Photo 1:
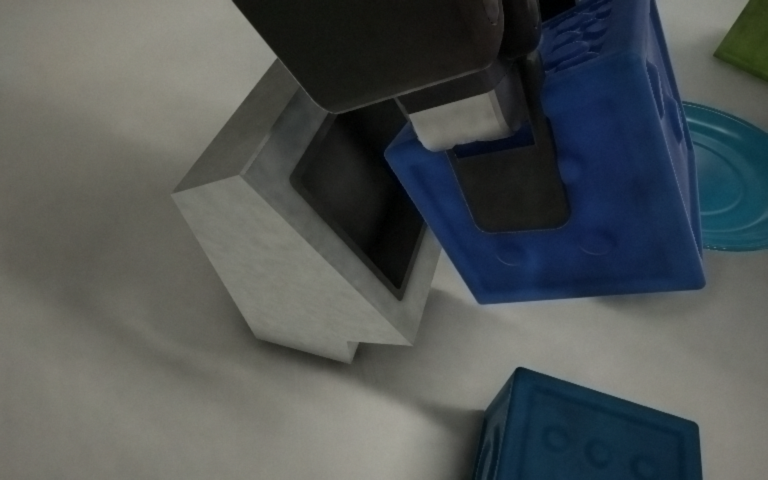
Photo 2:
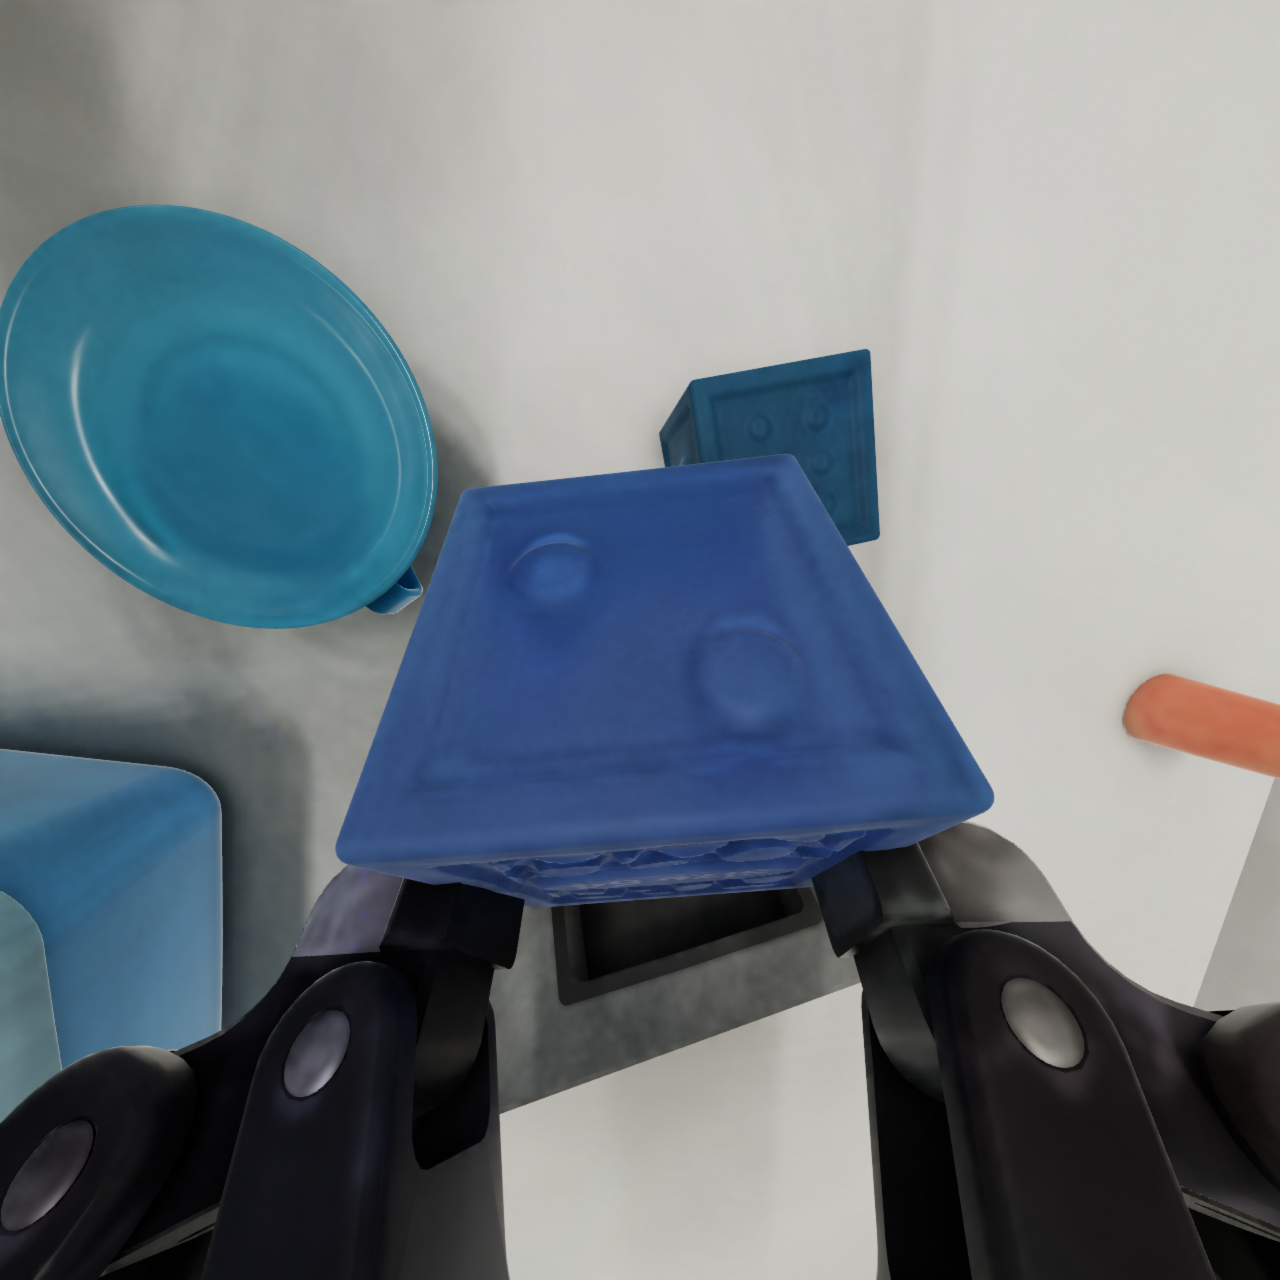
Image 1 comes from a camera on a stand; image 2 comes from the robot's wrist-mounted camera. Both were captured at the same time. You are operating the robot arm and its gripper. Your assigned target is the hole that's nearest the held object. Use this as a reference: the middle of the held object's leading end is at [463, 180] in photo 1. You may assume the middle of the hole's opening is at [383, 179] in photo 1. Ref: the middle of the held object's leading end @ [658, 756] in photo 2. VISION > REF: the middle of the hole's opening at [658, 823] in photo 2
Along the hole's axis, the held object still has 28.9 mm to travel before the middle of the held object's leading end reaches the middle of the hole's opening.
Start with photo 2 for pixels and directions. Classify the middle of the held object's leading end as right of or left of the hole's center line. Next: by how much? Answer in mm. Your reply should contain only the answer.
Right, 3.0 mm
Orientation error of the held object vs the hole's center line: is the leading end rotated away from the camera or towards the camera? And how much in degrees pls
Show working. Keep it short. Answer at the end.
Leading end at [658, 756]
50 mm back along its center line: [640, 605]
If it were straight, that would be at [632, 578]
The difference has a component of 25.6 px towards the camera
At about 4.93 px/mm, that's 25.6 / 4.93 = 5.2 mm
Its tail end leans asin(5.2 / 50) = 6° that way, so its leading end points away from the camera
Final answer: Away, 6 degrees
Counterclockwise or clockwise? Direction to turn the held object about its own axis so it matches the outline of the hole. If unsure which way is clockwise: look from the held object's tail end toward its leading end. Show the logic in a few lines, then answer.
Across its leading end, its midline runs from [540, 768] to [778, 744]
Matched to the hole, that would run from [540, 791] to [770, 724]
So it's rolled about 11° clockwise
Final answer: Counterclockwise
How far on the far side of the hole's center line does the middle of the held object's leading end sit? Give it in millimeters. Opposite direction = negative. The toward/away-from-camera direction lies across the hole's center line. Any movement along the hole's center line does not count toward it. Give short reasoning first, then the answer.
Photo 2: leading end at [658, 756], hole at [658, 823]
Photo 1: leading end at [463, 180], hole at [383, 179]
Let g be the gap along the axis, d the offset away from photo 2's camera, and s the offset to the right in photo 2
s ≈ 3.0 mm
In photo 2 it looks 13.3 mm out along the axis: 0.33 g + 0.94 d - 0.04 s = 13.3
In photo 1 it looks 23.5 mm out along the axis: 0.82 g + 0.31 d - 0.48 s = 23.5
Solving: g = 28.8 mm, d = 4.1 mm
Final answer: 4.1
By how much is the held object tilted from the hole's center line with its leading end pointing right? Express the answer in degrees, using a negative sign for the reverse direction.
0
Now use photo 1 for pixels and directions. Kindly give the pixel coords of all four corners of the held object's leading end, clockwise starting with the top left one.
[450, 62], [518, 197], [478, 308], [379, 154]
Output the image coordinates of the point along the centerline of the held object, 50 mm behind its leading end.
[657, 127]
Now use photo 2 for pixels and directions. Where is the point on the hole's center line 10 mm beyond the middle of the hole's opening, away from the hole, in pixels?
[655, 809]
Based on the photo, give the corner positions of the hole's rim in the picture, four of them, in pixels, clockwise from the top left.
[548, 760], [715, 713], [806, 909], [571, 989]
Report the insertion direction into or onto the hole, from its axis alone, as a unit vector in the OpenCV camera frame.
[0.10, 0.68, 0.72]
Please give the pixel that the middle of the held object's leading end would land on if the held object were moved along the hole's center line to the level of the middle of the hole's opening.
[666, 806]
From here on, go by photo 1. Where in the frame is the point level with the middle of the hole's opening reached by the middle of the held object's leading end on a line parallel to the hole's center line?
[386, 194]
